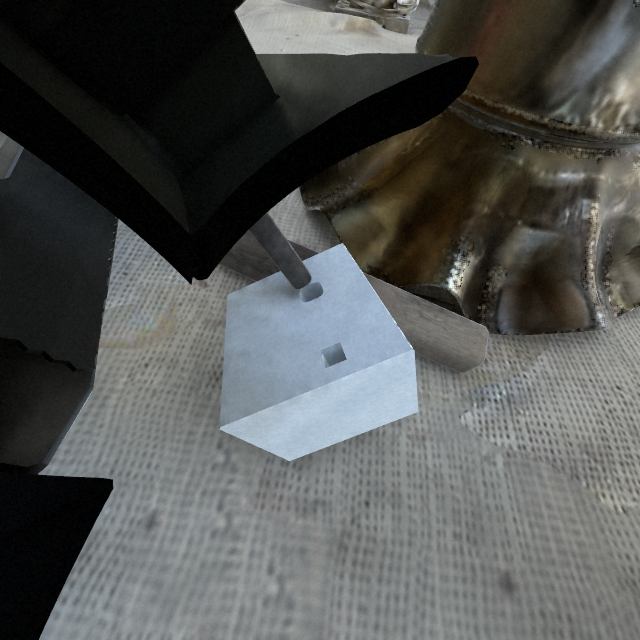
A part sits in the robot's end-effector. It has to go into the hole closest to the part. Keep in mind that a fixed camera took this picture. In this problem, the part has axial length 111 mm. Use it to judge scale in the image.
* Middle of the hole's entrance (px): (311, 292)
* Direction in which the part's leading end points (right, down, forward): [0.51, 0.66, 0.55]
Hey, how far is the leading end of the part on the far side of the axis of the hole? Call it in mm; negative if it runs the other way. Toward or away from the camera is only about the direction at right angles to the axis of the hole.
2
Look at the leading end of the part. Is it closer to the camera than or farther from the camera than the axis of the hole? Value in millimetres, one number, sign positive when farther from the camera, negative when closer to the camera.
2
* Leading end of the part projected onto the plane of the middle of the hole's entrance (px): (307, 290)
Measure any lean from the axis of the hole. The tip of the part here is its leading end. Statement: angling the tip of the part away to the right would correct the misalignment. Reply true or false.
false
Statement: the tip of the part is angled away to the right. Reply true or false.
true
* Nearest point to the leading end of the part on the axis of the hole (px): (307, 284)
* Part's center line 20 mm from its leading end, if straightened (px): (277, 231)
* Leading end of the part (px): (303, 282)
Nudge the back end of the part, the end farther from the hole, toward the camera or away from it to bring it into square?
Toward the camera
